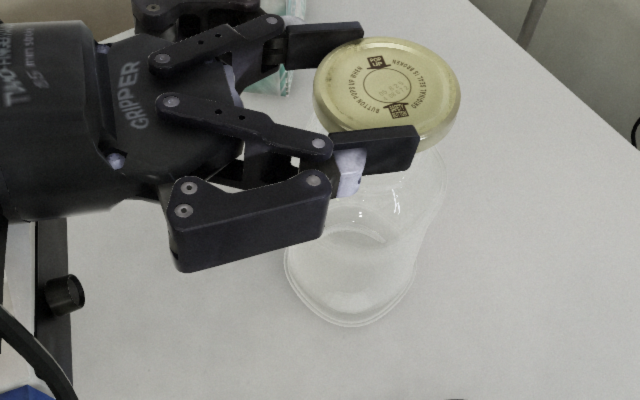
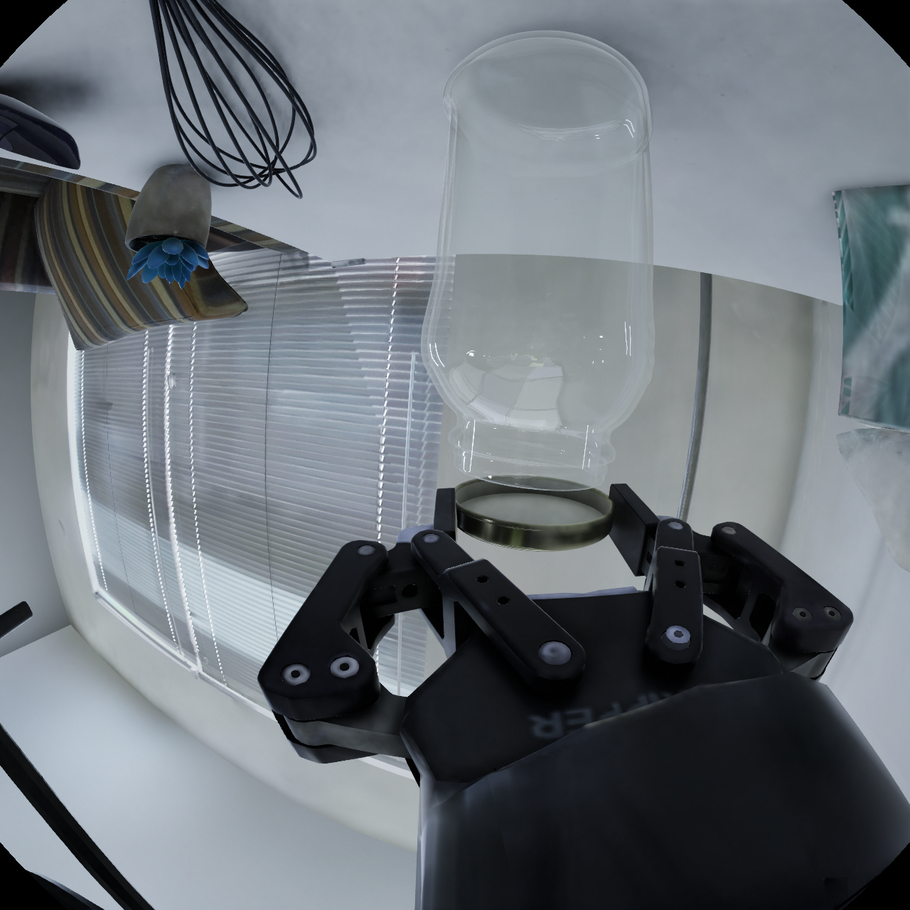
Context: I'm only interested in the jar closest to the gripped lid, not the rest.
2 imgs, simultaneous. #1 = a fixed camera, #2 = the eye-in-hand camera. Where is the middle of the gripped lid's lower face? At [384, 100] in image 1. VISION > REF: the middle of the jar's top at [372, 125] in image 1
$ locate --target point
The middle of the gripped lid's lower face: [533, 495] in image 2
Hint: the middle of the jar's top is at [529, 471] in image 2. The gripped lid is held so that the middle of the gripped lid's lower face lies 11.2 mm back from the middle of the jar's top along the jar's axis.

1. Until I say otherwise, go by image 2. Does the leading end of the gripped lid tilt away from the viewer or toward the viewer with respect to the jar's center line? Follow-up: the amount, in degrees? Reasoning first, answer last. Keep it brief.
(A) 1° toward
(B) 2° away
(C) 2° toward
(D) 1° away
Leading end at [533, 495]
10 mm back along its center line: [531, 518]
If it were straight, that would be at [530, 518]
The difference has a component of 0.3 px away from the viewer
At about 0.76 px/mm, that's 0.3 / 0.76 = 0.4 mm
Its back end leans asin(0.4 / 10) = 2° that way, so its leading end points toward the viewer
=> C
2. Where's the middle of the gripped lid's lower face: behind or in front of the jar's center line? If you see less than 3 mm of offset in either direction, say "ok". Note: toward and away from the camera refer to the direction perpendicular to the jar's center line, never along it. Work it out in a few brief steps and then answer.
Image 2: leading end at [533, 495], jar at [529, 471]
Image 1: leading end at [384, 100], jar at [372, 125]
Let g be the gap along the axis, d the offset away from image 2's camera, and s the offset to the right in image 2
s ≈ 2.9 mm
In image 2 it looks 9.5 mm out along the axis: 0.98 g - 0.2 d = 9.5
In image 1 it looks 3.9 mm across the axis (right is positive): 0.79 d - 0.61 s = 3.9
Solving: g = 11.2 mm, d = 7.2 mm
=> Behind
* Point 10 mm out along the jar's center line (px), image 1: [374, 111]
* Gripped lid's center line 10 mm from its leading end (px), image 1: [387, 84]
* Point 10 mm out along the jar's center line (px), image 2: [525, 496]
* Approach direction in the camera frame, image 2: [0.08, -0.98, -0.18]
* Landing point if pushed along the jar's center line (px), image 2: [536, 468]
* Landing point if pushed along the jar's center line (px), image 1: [381, 115]
